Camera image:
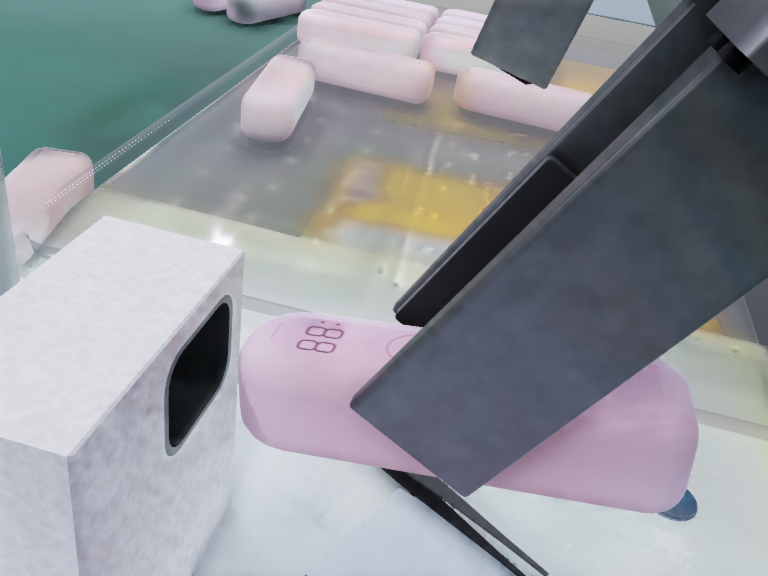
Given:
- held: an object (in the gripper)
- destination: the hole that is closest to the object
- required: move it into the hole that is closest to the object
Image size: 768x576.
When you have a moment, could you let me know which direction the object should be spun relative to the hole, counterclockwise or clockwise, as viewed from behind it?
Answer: Counterclockwise
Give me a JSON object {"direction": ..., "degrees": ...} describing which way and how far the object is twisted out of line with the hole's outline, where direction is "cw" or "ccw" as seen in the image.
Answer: {"direction": "cw", "degrees": 5}
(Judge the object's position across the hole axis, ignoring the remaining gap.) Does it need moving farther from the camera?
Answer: No.
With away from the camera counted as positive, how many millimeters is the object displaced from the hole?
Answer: 7 mm
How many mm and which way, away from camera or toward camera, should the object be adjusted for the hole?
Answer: 7 mm toward the camera.
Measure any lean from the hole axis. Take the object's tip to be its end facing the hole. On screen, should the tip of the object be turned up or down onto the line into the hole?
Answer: up
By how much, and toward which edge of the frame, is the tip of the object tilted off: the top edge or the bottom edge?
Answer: 6° toward the bottom edge
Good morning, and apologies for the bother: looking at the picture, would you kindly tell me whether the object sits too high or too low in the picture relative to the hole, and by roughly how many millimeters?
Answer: Too high, by 3 mm
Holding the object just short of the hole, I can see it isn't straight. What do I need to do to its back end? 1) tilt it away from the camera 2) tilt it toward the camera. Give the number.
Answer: 1
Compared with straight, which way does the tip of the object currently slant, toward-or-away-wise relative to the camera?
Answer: Away from the camera
